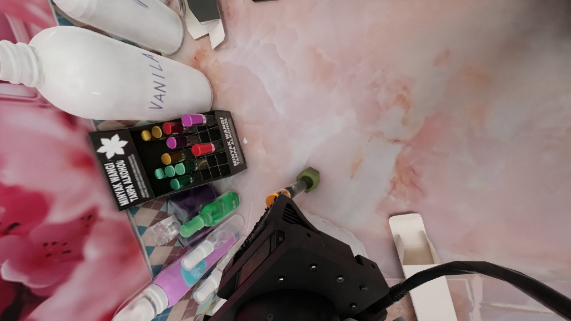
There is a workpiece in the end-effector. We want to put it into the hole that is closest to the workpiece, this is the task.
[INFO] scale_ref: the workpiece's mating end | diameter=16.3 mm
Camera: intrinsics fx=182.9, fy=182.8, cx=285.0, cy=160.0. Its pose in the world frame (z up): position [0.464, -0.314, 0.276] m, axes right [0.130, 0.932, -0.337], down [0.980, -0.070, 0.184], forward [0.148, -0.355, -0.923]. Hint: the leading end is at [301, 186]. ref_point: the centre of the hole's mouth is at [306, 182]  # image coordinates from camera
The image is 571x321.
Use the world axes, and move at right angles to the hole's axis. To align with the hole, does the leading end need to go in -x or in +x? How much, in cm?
0.4 cm -x
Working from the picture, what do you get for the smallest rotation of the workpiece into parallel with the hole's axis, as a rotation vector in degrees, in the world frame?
[-4, 8, 0]
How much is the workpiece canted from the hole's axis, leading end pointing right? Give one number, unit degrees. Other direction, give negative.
+5
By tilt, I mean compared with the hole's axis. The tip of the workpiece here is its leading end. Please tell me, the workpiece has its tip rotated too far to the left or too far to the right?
Too far to the right.
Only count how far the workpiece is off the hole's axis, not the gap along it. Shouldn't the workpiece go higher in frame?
Yes
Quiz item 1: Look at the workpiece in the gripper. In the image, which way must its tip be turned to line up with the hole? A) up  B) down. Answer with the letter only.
A
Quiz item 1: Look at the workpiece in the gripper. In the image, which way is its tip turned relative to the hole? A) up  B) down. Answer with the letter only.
B
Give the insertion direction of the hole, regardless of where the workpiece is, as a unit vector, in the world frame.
[0.00, 0.00, -1.00]
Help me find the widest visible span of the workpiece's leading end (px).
11
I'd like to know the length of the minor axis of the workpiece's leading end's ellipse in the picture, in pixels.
10
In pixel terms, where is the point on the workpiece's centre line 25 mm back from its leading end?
[295, 189]
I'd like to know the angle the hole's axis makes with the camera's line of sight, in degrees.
22
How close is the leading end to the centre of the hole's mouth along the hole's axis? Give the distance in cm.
Unclear from this far: probably 0 to 1.6 cm. A closer look would help.
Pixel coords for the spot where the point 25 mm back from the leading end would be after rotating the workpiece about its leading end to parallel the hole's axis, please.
[296, 192]
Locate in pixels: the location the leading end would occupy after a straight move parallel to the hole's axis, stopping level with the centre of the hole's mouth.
[302, 185]
